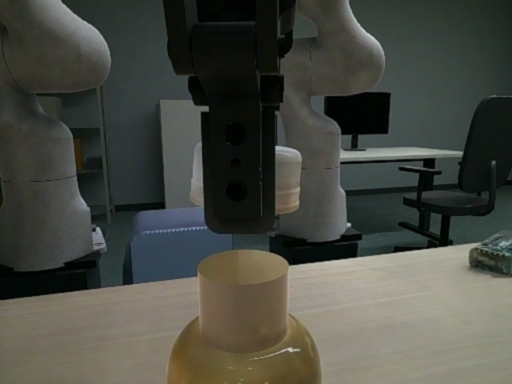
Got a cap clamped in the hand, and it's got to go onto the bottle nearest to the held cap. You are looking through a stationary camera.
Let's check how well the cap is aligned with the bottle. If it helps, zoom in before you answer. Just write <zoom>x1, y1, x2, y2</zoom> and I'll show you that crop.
<zoom>160, 150, 350, 340</zoom>
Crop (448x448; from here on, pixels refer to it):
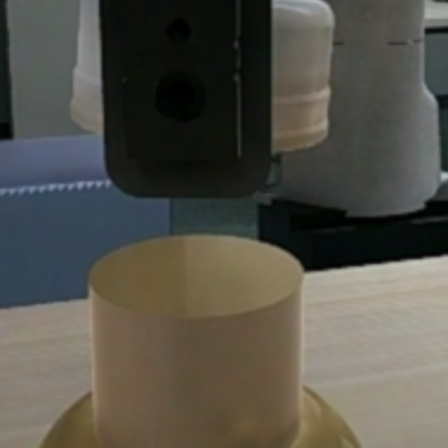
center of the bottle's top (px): [196, 271]
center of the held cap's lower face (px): [199, 121]
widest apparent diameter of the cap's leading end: 258 px
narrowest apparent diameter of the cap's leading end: 54 px
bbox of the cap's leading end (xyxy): [69, 96, 327, 153]
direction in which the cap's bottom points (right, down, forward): [-0.08, 0.98, 0.18]
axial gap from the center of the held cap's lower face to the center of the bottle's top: 25 mm
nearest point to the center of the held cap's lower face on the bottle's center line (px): [194, 123]
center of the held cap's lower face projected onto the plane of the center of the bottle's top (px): [201, 267]

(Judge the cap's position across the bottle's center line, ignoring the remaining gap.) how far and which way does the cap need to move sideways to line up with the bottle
1 mm left

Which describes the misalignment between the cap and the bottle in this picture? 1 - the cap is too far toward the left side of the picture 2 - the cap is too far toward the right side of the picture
2

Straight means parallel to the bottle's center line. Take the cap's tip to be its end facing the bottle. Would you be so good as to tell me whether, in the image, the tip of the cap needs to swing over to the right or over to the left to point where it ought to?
It needs to swing 5° over to the right.

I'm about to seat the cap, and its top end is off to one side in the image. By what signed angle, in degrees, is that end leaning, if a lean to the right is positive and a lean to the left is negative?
5°
